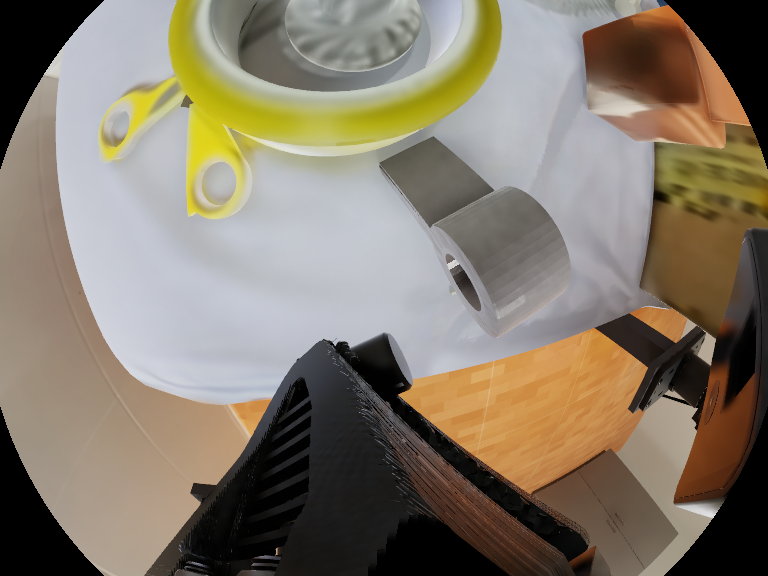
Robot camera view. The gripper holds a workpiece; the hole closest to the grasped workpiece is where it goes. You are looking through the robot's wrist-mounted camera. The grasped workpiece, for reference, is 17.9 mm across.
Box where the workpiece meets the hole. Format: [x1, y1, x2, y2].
[290, 190, 530, 430]
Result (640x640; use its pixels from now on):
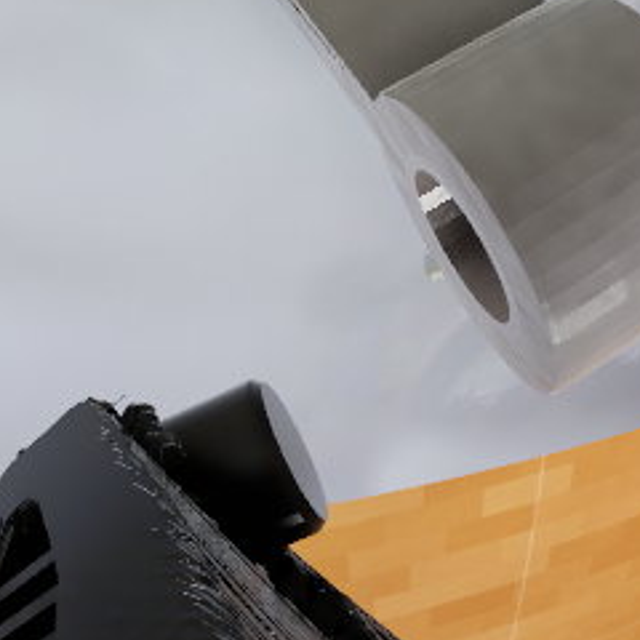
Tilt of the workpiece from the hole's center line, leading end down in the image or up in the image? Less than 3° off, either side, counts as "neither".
down
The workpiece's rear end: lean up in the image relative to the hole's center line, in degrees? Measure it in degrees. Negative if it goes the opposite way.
4
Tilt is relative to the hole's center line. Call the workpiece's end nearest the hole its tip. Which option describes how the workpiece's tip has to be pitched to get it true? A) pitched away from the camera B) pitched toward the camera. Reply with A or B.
A
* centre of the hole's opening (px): [460, 247]
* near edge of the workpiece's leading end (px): [284, 463]
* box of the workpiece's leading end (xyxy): [257, 373, 332, 528]
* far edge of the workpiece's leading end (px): [304, 440]
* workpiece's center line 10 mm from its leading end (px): [212, 487]
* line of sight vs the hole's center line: 78°
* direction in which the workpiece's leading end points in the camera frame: [0.89, -0.44, -0.10]
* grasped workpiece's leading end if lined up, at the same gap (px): [254, 367]
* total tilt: 5°
